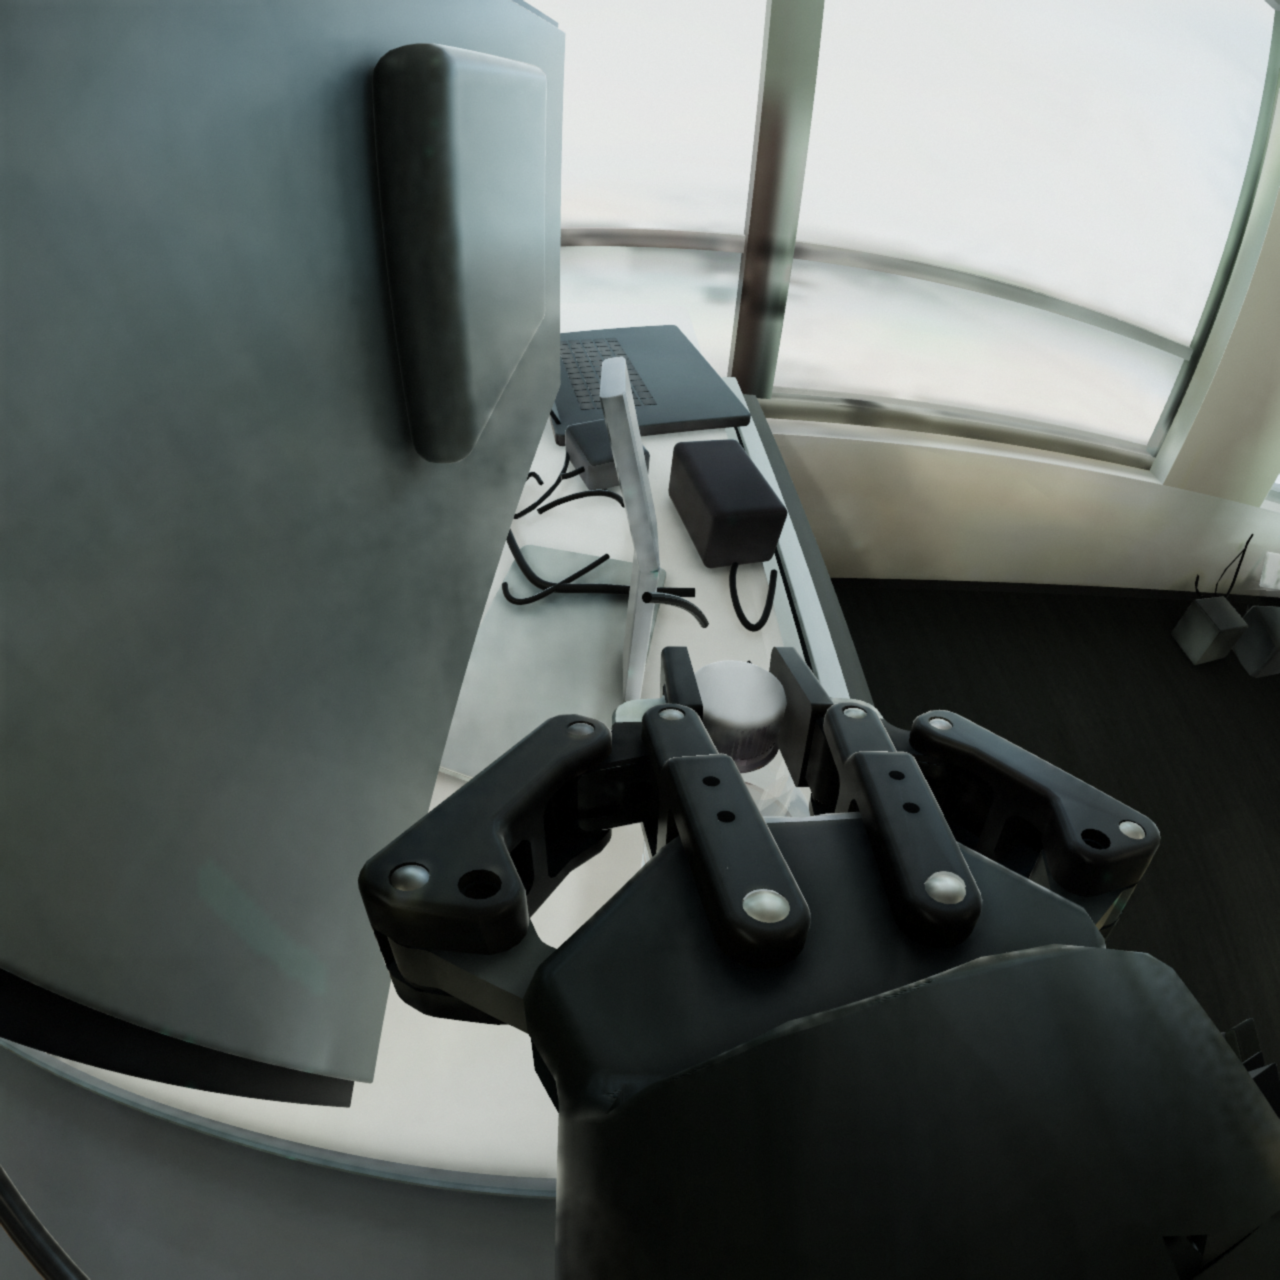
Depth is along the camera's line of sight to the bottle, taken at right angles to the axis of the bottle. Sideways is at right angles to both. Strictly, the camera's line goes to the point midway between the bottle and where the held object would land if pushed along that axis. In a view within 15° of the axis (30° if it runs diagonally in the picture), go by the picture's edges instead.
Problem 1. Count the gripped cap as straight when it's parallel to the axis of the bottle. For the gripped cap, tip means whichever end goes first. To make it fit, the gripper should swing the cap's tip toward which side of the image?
Left

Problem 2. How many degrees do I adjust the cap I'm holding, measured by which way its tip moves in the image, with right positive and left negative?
-3°

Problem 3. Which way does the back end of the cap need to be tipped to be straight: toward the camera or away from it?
The back end needs to be tipped toward the camera.

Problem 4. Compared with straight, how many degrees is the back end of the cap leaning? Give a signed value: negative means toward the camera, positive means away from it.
+10°

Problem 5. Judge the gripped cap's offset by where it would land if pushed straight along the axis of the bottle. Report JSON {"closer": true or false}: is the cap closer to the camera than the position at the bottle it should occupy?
{"closer": true}

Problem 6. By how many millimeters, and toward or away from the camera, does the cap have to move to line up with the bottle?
8 mm away from the camera.

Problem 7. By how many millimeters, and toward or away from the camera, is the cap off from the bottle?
8 mm toward the camera.

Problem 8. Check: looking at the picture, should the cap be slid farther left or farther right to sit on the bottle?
Farther right
